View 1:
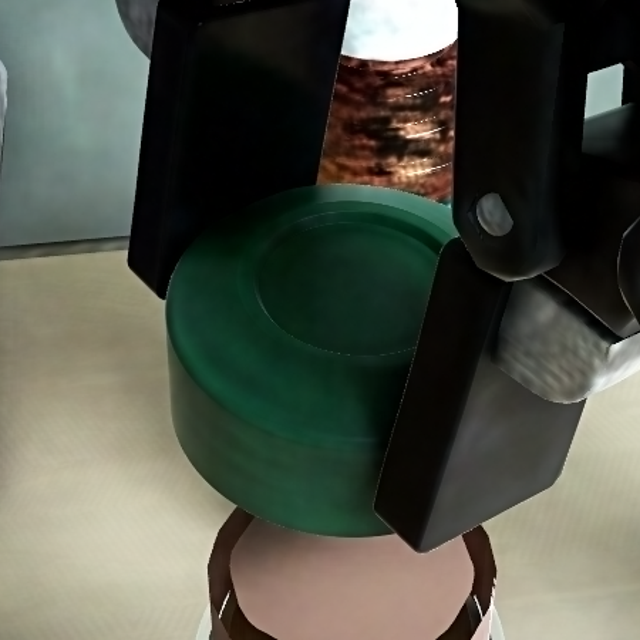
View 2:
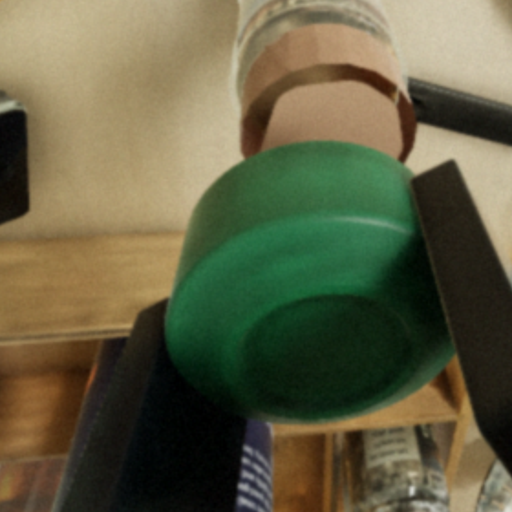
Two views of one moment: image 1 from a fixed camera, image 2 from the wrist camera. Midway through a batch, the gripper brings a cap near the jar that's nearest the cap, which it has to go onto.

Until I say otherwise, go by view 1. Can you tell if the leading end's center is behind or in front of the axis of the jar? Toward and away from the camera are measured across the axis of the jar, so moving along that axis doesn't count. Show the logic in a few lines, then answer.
View 1: leading end at [346, 401], jar at [352, 563]
View 2: leading end at [314, 242], jar at [331, 143]
Let g be the gap along the axis, d the offset away from view 1's camera, and s the offset to the right in view 1
s ≈ -1.0 mm
In view 1 it looks 18.4 mm out along the axis: 0.61 g + 0.8 d = 18.4
In view 2 it looks 15.1 mm out along the axis: 0.65 g - 0.23 d - 0.73 s = 15.1
Solving: g = 23.8 mm, d = 4.8 mm
Answer: Behind
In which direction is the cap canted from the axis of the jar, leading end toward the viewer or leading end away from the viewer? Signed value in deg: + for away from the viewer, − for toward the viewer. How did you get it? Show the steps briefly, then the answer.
Leading end at [346, 401]
10 mm back along its center line: [352, 340]
If it were straight, that would be at [346, 340]
The difference has a component of 0.4 px away from the viewer
At about 6.36 px/mm, that's 0.4 / 6.36 = 0.1 mm
Its back end leans asin(0.1 / 10) = 1° that way, so its leading end points toward the viewer
Answer: -1
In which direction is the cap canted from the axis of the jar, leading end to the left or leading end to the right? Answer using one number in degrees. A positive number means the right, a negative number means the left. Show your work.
Leading end at [346, 401]
10 mm back along its center line: [352, 340]
If it were straight, that would be at [346, 340]
The difference has a component of 5.6 px to the right
At about 8.94 px/mm, that's 5.6 / 8.94 = 0.6 mm
Its back end leans asin(0.6 / 10) = 3° that way, so its leading end points to the left
Answer: -3
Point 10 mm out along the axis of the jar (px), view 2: [336, 178]
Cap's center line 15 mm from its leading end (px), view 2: [322, 327]
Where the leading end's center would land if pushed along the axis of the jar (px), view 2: [306, 144]
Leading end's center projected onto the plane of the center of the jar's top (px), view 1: [345, 531]
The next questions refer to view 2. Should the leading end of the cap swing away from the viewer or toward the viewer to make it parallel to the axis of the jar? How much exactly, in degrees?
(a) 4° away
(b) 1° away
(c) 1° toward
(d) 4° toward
d
